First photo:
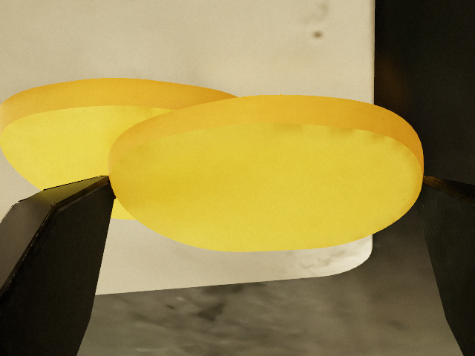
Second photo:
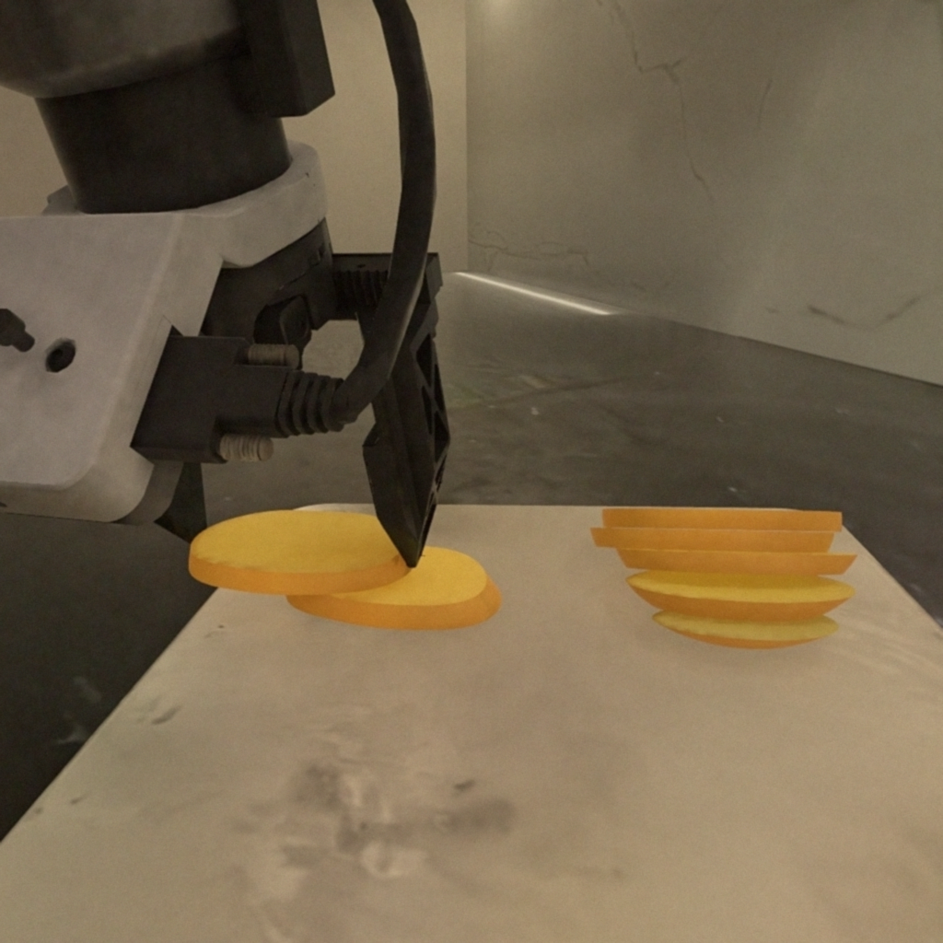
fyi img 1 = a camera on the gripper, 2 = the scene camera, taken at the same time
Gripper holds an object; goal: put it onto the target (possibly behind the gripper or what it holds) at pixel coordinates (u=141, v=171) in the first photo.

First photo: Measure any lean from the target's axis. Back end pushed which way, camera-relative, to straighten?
Away from the camera.
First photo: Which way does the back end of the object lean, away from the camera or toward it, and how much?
Toward the camera, 2 degrees.
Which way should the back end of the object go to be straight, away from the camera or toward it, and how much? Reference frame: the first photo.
Away from the camera, 2 degrees.
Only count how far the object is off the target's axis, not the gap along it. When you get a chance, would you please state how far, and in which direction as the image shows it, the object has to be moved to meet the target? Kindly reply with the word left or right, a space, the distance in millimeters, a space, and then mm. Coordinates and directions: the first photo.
left 29.0 mm
